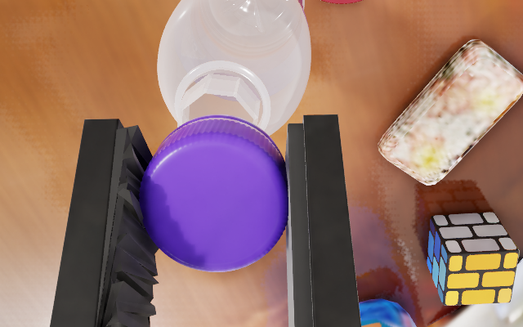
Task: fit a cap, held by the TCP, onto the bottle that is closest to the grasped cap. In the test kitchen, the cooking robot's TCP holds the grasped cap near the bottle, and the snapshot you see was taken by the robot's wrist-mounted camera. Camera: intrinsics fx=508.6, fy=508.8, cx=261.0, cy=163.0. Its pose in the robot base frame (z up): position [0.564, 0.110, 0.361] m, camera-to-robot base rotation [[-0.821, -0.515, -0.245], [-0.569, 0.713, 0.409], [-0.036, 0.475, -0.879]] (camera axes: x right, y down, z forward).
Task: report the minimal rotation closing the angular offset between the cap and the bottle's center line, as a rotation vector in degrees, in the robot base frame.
[-9, -3, 0]

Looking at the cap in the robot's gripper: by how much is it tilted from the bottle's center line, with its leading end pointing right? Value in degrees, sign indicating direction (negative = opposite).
-0.1

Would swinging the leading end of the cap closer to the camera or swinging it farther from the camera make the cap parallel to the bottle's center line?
closer

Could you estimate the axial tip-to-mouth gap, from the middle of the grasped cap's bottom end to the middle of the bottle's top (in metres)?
0.0364 m

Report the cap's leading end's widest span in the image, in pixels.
133 px

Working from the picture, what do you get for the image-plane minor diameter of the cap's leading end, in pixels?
124 px

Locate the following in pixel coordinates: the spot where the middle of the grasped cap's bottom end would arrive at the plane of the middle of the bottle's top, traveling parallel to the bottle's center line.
[233, 114]

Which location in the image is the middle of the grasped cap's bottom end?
[220, 178]

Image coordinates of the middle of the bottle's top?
[217, 127]

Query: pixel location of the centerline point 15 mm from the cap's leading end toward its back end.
[214, 205]

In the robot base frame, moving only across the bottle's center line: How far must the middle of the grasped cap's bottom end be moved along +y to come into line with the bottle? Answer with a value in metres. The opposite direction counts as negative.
0.0062

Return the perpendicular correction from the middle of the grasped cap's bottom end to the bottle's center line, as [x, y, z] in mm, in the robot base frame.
[1.7, 6.2, 0.0]

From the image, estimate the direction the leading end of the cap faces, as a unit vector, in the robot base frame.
[-0.06, 0.16, -0.99]

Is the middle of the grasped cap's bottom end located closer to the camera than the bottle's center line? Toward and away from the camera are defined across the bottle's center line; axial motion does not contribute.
yes

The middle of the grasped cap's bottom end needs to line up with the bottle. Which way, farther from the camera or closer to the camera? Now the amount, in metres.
farther, 0.0053 m

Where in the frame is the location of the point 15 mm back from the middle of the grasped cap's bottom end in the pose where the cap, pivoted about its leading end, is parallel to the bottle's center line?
[211, 216]

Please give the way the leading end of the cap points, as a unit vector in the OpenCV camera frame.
[-0.01, -0.33, 0.95]

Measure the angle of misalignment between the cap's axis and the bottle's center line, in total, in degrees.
9.7°
